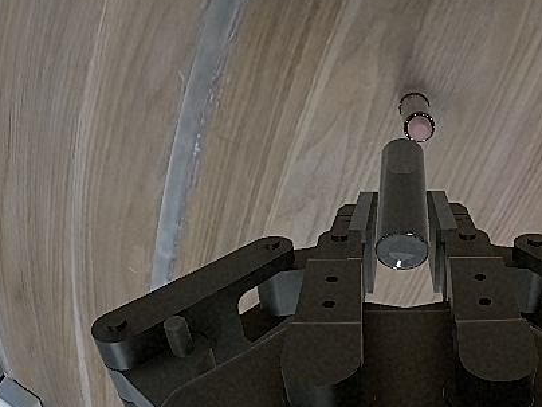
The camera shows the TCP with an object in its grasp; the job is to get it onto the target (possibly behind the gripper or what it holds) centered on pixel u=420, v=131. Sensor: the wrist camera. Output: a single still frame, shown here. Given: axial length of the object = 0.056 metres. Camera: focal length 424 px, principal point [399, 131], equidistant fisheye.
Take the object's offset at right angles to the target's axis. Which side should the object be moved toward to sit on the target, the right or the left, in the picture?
right
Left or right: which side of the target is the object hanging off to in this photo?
left
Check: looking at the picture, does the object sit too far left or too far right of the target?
Too far left
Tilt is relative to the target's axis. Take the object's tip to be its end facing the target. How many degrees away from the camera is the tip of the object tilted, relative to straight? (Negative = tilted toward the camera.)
-13°
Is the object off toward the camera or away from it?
away
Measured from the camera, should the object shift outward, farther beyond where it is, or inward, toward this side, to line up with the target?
Inward
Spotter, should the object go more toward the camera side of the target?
Yes
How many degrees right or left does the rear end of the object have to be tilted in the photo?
4° right.
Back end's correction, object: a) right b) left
a
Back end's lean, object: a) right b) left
b
